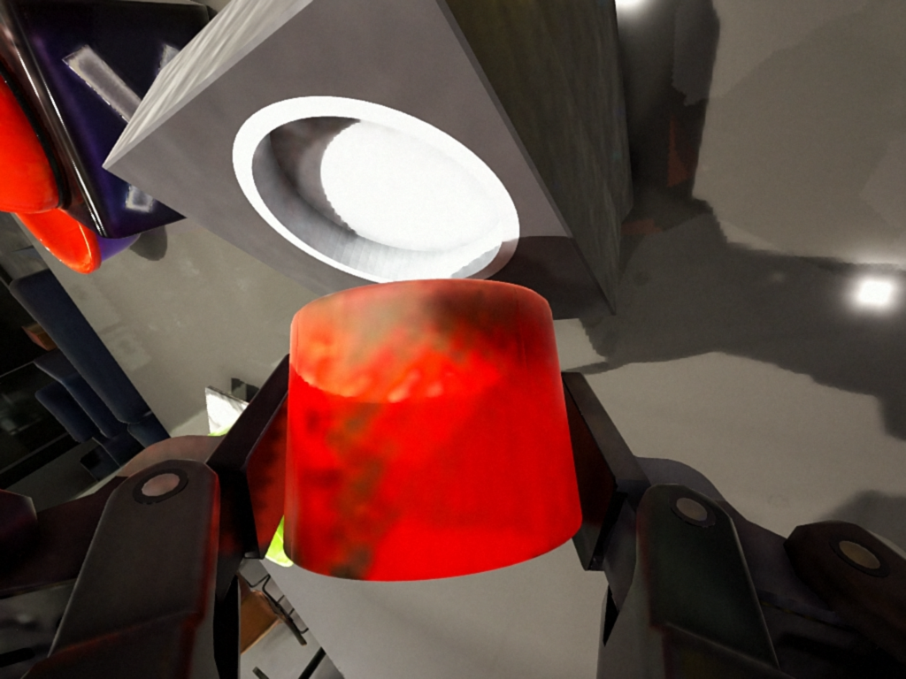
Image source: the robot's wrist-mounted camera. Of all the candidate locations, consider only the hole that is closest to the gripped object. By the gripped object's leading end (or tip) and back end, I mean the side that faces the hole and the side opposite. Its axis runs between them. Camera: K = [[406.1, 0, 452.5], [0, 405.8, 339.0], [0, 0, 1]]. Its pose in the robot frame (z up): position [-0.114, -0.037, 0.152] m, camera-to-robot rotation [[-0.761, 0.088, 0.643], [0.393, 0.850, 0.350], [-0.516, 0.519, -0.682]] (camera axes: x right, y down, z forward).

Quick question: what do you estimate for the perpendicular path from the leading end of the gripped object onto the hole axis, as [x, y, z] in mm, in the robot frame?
[9.0, -8.9, 6.6]

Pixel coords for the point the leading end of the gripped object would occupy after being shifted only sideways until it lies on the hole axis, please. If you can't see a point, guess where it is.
(358, 297)

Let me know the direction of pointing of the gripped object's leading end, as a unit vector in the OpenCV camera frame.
[-0.08, -0.98, 0.16]

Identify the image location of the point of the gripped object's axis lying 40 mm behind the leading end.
(435, 506)

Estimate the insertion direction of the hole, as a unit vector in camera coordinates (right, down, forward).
[0.18, -0.92, 0.34]

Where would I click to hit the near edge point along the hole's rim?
(393, 126)

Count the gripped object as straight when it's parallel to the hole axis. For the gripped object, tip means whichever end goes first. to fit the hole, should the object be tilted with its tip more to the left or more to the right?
right

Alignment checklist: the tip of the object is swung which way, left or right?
left

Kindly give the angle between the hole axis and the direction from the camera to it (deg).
57 degrees

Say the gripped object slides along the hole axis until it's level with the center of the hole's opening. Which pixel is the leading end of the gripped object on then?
(440, 238)

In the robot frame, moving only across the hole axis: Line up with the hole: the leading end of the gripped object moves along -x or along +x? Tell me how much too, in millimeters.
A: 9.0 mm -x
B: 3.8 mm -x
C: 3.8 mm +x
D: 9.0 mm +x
D

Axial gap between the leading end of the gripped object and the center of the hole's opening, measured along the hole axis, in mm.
19.6 mm

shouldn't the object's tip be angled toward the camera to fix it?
no

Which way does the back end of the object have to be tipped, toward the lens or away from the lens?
Toward the lens

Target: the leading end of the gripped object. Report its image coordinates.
(423, 313)

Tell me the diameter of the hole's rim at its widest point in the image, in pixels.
262 px

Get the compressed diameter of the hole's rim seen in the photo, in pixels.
146 px

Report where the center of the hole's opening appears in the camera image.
(380, 222)

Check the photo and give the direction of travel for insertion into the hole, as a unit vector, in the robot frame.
[0.00, -0.59, -0.80]
